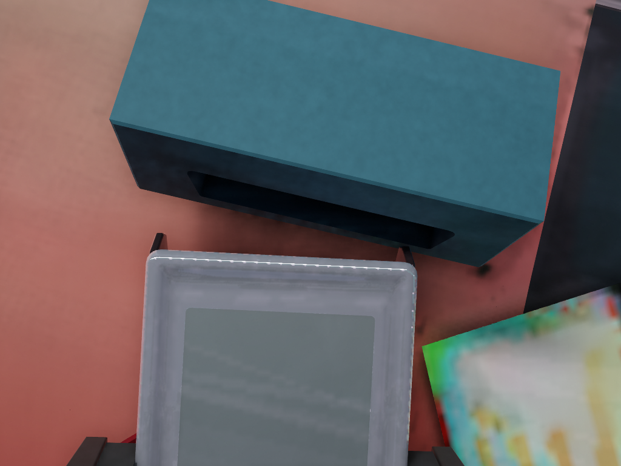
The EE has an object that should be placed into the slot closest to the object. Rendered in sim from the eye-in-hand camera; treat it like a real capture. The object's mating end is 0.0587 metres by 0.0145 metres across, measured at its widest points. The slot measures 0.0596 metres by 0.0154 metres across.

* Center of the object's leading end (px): (284, 239)
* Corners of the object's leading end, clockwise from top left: (156, 232), (159, 232), (406, 246), (410, 246)
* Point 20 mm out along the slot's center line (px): (300, 298)
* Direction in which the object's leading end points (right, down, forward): [0.05, -1.00, 0.00]
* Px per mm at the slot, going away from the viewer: 1.5
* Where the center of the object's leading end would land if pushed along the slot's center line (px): (291, 208)
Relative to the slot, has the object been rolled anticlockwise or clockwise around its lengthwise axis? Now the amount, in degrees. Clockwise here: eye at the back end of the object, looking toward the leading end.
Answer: 1.1° clockwise
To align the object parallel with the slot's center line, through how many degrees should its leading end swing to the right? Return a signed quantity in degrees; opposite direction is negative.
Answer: +9.7
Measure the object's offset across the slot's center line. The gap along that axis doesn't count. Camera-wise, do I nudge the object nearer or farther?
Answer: nearer
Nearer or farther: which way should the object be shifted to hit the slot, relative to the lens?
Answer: Nearer
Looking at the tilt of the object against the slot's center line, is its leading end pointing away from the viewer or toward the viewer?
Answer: Toward
